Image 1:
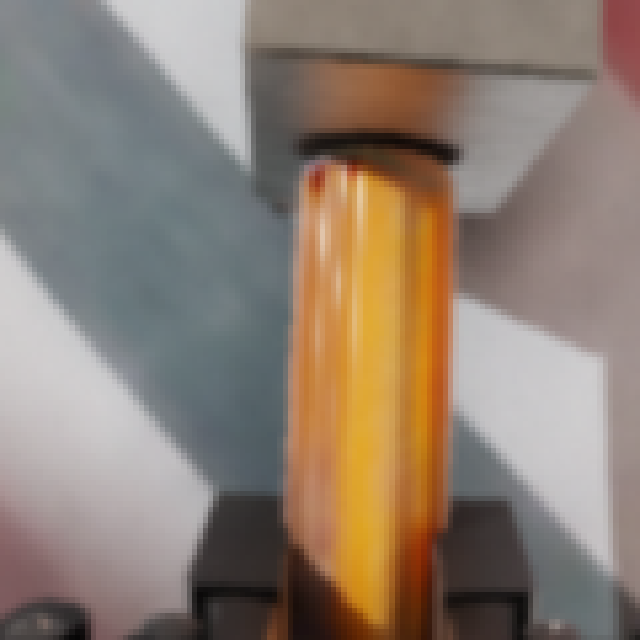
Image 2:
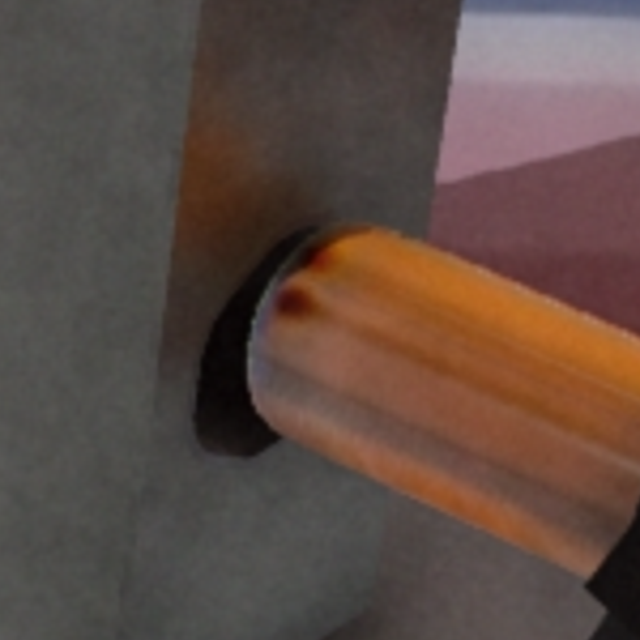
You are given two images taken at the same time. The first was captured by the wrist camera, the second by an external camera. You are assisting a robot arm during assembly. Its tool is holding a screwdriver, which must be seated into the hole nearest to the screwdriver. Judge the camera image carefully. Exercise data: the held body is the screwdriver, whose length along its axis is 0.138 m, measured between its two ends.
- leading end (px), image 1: (379, 154)
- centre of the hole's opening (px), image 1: (378, 151)
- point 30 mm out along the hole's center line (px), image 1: (361, 469)
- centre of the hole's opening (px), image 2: (278, 343)
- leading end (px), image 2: (293, 312)
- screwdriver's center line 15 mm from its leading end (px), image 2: (488, 400)
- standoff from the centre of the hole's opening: 0.9 mm
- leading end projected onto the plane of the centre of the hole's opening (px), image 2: (282, 306)
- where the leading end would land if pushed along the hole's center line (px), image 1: (379, 145)
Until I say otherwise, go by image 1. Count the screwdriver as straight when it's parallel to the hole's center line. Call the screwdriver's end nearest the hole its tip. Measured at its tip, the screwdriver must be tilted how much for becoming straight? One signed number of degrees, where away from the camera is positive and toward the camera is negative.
-3.7°
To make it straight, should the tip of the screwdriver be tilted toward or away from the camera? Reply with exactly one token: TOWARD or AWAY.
TOWARD
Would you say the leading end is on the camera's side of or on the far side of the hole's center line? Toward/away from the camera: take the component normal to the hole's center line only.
camera's side
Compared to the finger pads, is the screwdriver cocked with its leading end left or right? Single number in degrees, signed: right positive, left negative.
1.0
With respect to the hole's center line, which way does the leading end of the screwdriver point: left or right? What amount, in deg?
0.9° left
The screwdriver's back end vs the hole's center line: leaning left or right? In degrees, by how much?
0.9° right
